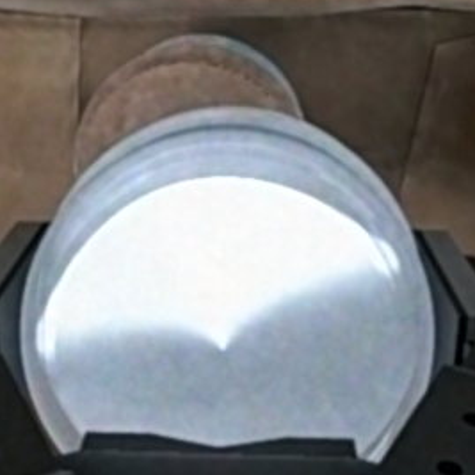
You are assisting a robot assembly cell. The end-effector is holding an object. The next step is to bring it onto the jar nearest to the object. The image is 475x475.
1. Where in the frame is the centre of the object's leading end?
(230,283)
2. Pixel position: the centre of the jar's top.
(188,177)
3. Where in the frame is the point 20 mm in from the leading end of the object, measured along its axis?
(227,314)
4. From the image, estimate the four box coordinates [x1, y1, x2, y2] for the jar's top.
[77, 65, 300, 282]
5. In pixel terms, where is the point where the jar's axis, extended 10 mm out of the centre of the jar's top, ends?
(185,186)
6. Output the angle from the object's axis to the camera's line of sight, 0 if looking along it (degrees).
15
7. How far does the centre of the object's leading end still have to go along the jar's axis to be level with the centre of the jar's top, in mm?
Can't tell exactly from nearly end-on: about 41 to 63 mm. A look from the side would help.
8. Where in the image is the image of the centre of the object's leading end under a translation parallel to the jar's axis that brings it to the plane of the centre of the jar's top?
(237,204)
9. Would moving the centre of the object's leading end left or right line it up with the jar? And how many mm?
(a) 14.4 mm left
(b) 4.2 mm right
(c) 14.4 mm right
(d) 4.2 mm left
a
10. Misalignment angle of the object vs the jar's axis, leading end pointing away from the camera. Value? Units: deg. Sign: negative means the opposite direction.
7
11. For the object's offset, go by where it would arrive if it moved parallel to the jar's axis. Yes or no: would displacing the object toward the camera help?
Yes
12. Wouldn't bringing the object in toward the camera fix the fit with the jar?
Yes
